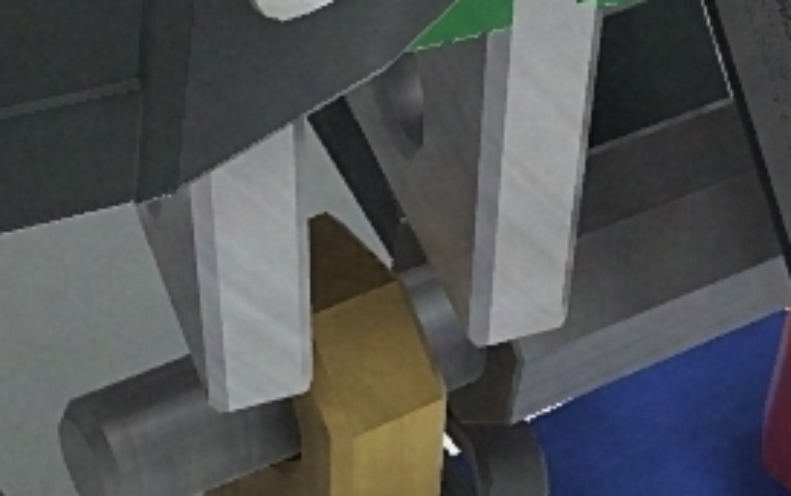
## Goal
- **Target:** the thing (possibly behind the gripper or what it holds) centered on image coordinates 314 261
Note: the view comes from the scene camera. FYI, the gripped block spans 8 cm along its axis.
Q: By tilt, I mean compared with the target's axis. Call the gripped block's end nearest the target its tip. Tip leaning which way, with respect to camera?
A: Away from the camera.
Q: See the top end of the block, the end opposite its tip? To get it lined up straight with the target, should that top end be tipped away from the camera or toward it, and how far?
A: Away from the camera, 6 degrees.
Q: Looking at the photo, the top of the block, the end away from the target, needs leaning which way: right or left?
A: right
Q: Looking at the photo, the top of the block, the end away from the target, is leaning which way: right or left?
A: left
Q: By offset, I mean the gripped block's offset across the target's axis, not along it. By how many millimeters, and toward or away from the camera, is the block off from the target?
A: 2.0 mm toward the camera.
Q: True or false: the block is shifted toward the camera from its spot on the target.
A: True
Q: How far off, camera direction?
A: 2.0 mm too close to the camera.
